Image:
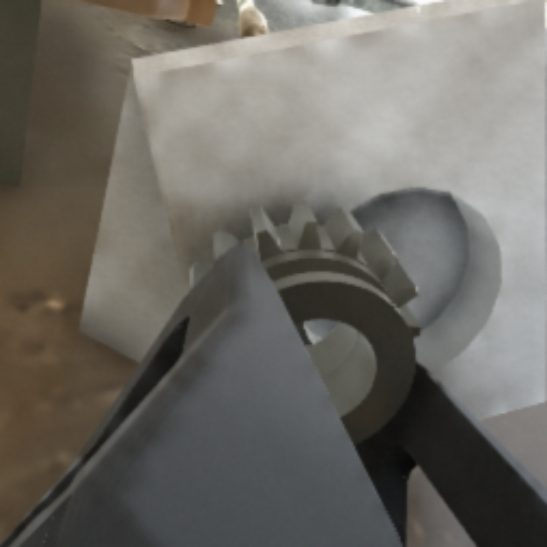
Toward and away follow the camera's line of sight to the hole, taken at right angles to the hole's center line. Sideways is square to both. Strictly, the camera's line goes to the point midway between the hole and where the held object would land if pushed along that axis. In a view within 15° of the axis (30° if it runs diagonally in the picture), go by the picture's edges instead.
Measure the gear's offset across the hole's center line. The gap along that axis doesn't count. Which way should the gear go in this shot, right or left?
It should go right.
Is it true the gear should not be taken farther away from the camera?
No
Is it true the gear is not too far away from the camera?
Yes
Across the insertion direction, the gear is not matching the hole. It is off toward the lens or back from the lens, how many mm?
Toward the lens, 13 mm.
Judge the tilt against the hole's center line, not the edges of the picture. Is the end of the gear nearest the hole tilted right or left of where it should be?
right
